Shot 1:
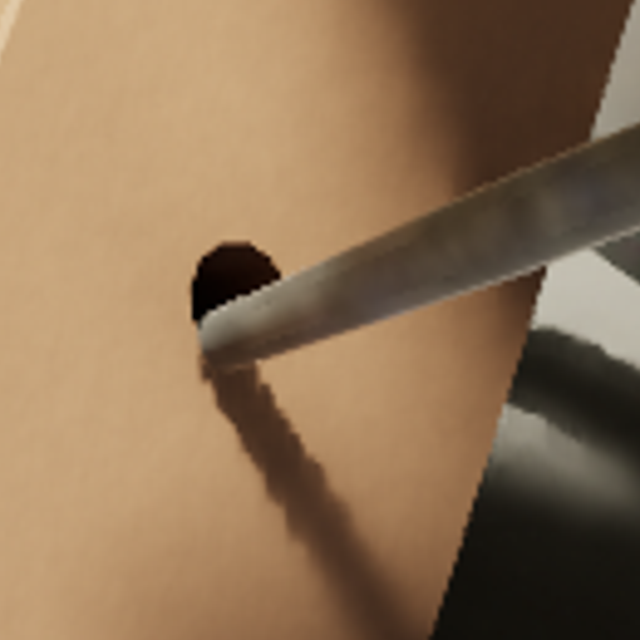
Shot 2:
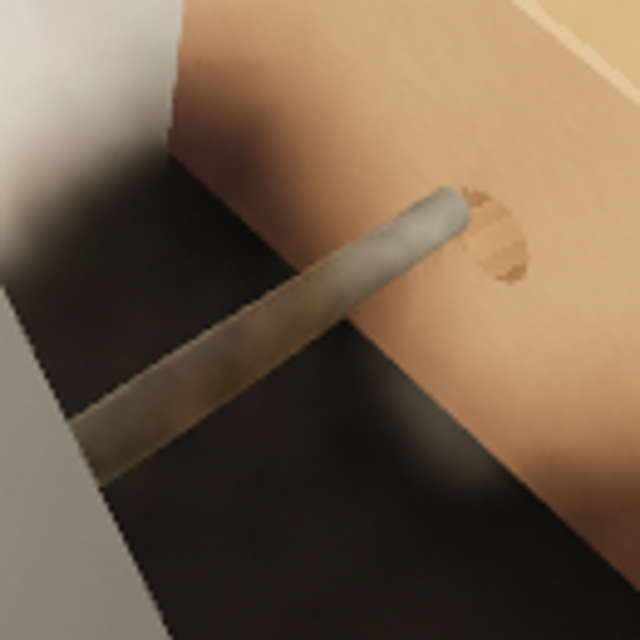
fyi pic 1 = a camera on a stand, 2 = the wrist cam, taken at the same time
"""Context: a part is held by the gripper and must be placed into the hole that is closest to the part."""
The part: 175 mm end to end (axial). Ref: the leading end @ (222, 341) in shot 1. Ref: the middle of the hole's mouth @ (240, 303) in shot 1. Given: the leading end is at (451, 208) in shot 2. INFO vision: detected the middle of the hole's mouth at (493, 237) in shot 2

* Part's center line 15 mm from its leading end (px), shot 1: (420, 263)
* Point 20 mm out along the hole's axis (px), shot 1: (510, 243)
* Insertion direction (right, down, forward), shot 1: [-0.54, 0.22, 0.81]
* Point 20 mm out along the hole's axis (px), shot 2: (226, 389)
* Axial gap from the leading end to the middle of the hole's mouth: 1.0 mm
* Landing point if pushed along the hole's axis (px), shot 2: (465, 201)
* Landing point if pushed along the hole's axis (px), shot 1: (210, 343)
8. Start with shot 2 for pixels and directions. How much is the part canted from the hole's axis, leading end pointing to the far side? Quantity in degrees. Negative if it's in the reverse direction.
5
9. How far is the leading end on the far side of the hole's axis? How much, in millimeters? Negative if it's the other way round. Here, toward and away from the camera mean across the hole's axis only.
0.7
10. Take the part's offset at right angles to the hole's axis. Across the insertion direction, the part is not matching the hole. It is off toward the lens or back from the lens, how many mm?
Back from the lens, 0.7 mm.
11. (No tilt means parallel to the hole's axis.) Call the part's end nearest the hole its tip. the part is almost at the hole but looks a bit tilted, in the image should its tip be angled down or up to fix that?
its tip should be angled down.
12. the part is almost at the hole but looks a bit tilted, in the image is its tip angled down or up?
its tip is angled up.
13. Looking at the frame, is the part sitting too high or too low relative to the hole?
Too high
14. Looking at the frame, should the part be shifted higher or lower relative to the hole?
Lower
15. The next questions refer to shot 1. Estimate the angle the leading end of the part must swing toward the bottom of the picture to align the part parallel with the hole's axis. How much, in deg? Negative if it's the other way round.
-6
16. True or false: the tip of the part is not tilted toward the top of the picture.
True
